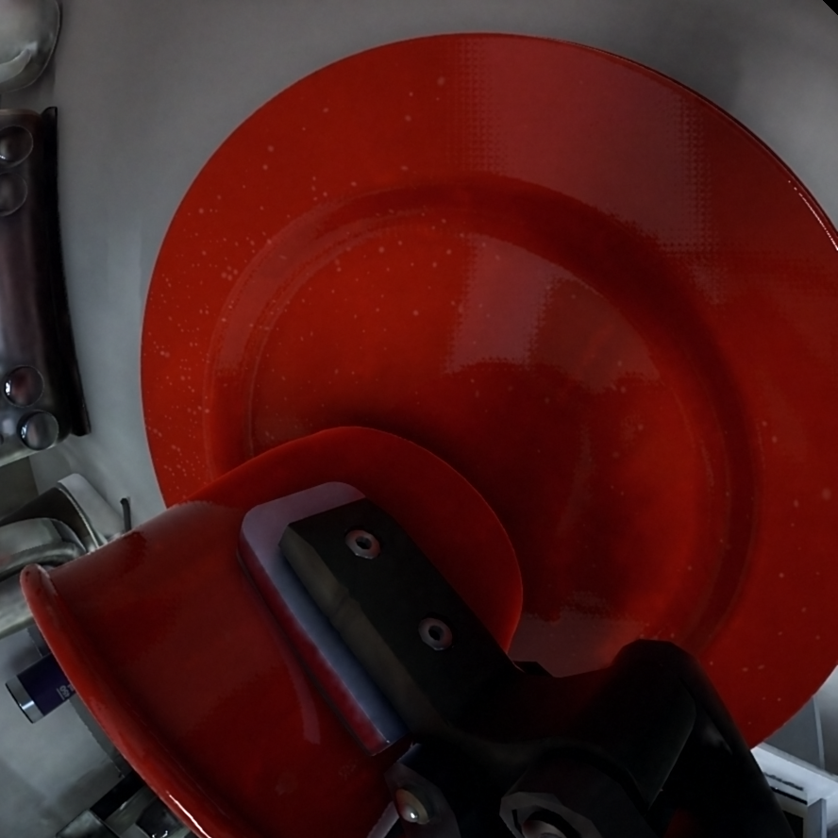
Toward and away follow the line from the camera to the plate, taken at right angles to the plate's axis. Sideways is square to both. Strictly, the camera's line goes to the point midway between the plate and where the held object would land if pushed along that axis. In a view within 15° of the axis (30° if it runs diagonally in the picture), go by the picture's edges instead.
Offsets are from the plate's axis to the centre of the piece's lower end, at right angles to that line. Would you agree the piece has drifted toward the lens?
No

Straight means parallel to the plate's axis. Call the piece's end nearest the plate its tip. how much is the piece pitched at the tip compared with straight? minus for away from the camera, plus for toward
+5°

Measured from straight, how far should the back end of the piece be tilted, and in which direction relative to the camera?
5°, toward the camera
